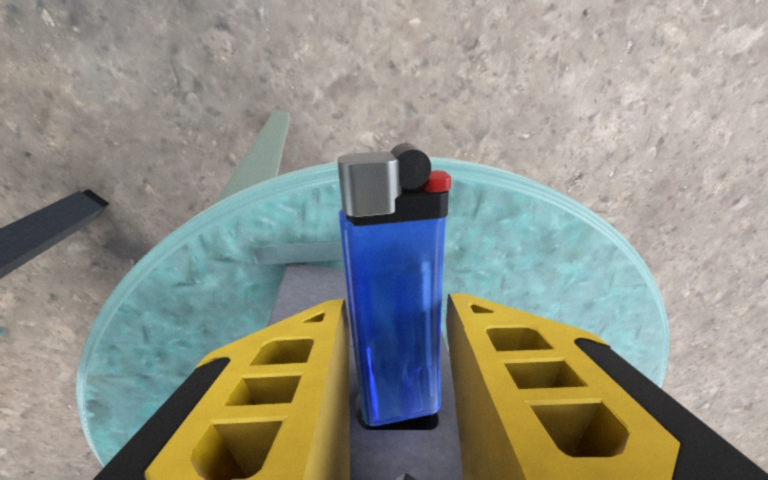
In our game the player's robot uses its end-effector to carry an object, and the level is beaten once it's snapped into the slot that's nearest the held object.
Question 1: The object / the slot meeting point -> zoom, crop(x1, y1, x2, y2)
crop(280, 40, 720, 480)
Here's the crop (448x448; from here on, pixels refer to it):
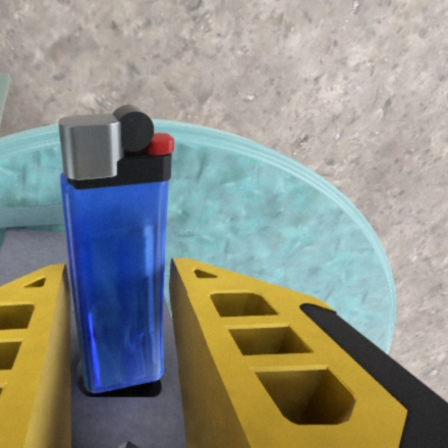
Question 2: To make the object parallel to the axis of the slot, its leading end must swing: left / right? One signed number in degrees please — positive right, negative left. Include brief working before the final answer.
Leading end at (123, 373)
50 mm back along its center line: (119, 235)
If it were straight, that would be at (162, 238)
The difference has a component of 41.8 px left
At about 4.02 px/mm, that's 41.8 / 4.02 = 10.4 mm
Its back end leans asin(10.4 / 50) = 12° that way, so its leading end points right
So: -12
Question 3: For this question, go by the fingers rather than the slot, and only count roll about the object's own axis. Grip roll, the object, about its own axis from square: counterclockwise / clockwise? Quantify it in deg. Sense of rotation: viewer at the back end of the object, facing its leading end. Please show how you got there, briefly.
Across its leading end, its midline runs from (83, 379) to (161, 367)
Square in the fingers, that would run from (83, 374) to (162, 371)
So it's rolled about 8° counterclockwise
So: counterclockwise, 8°
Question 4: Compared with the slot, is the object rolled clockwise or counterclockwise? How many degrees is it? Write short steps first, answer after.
Across its leading end, its midline runs from (83, 379) to (161, 367)
Matched to the slot, that would run from (83, 377) to (162, 369)
So it's rolled about 3° counterclockwise
So: counterclockwise, 3°
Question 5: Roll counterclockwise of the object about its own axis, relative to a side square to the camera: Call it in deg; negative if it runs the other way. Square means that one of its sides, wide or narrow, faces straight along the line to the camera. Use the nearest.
10
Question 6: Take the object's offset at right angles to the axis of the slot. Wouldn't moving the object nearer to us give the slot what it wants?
No
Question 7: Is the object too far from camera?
No
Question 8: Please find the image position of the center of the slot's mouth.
(119, 378)
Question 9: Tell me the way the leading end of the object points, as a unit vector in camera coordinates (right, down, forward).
[0.04, 0.90, 0.44]
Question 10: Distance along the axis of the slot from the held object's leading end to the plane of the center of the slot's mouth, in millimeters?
5.0 mm
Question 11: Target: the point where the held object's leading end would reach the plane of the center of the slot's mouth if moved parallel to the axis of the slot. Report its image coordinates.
(119, 383)
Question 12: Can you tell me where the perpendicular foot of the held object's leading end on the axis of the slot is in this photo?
(122, 367)
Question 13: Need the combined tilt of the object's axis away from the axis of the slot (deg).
12°
